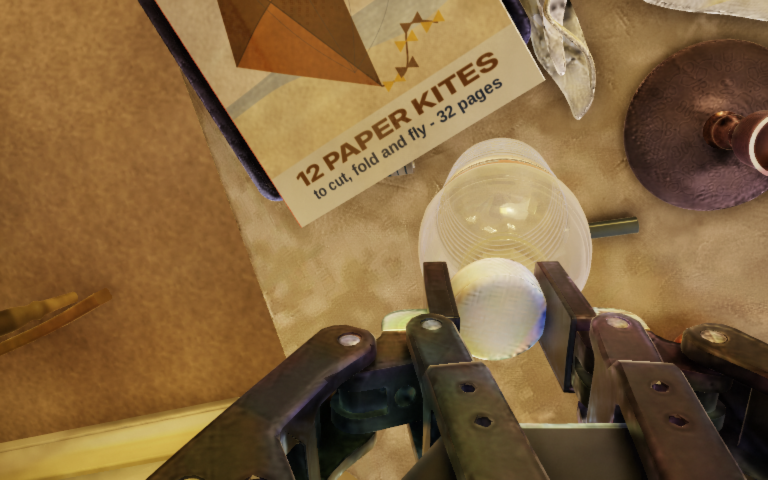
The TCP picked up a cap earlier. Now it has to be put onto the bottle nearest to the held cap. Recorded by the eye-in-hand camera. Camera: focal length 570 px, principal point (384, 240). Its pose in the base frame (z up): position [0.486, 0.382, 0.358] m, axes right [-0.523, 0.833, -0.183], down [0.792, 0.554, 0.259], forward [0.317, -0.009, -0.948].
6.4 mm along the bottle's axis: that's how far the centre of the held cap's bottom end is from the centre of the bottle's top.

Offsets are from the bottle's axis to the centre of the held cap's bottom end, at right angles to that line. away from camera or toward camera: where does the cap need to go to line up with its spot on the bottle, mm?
toward camera, 1 mm

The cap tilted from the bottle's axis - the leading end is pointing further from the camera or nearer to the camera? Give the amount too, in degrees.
nearer, 10°

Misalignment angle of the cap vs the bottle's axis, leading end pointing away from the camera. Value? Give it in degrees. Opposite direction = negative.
-10

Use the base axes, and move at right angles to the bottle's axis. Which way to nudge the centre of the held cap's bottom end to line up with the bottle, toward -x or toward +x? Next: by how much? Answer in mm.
-x, 3 mm

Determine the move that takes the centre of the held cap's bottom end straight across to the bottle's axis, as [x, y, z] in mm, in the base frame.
[-2.9, 2.7, 0.0]

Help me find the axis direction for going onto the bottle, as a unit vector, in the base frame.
[0.00, 0.00, -1.00]

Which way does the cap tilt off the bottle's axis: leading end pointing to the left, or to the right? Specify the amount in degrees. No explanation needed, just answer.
left, 10°

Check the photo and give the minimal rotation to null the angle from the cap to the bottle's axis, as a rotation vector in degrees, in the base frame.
[13, -2, 0]

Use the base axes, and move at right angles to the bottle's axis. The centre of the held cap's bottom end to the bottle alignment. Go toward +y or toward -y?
+y

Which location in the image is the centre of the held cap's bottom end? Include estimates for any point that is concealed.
(491, 301)

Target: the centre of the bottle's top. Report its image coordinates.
(504, 291)

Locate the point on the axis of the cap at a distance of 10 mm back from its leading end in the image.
(497, 319)

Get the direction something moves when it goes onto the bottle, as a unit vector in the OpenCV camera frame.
[0.18, -0.26, 0.95]

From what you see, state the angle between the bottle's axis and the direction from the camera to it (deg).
20°

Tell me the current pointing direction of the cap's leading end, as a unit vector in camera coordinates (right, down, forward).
[0.00, -0.41, 0.91]

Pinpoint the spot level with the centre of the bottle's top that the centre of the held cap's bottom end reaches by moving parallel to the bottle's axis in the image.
(491, 293)

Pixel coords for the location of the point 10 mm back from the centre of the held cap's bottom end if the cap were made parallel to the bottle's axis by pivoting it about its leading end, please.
(491, 314)
